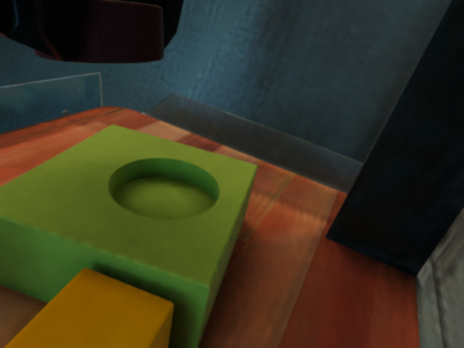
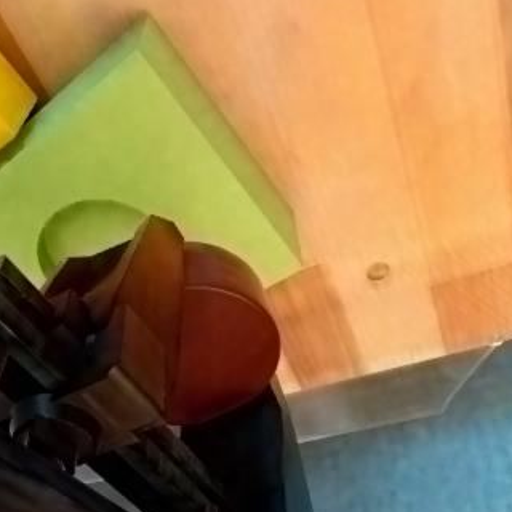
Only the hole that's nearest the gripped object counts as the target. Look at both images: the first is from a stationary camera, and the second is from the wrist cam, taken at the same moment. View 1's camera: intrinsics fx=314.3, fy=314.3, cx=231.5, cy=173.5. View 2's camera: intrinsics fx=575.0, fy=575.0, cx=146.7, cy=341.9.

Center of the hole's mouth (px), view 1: (166, 184)
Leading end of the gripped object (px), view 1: (103, 56)
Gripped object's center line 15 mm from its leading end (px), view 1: (98, 7)
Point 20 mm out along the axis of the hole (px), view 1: (170, 137)
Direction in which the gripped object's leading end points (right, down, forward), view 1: [-0.06, 0.90, 0.43]
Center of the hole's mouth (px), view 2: (105, 260)
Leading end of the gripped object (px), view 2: (178, 315)
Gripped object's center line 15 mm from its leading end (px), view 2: (184, 358)
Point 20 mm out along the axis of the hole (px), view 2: (94, 302)
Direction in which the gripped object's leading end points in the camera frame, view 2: [-0.05, -0.65, 0.76]
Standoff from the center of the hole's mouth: 41.3 mm
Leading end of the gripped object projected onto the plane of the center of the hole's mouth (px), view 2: (185, 221)
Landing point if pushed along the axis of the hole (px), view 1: (105, 160)
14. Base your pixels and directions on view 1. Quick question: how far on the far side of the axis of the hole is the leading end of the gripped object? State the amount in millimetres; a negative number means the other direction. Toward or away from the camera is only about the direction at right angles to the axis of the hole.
+16.3
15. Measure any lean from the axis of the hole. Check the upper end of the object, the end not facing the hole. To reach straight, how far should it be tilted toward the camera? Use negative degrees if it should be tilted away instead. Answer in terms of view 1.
6°
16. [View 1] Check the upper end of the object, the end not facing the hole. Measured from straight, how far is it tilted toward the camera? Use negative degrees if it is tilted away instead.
-6°
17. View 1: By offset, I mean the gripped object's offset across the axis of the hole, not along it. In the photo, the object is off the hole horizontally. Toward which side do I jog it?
The right side
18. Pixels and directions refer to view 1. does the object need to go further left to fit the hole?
no
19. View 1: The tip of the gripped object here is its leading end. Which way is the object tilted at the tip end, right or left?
Right
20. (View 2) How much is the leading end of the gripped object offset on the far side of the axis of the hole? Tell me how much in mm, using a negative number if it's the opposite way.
-18.6
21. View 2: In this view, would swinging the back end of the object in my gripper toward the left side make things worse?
No
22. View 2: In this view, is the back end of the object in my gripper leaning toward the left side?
No
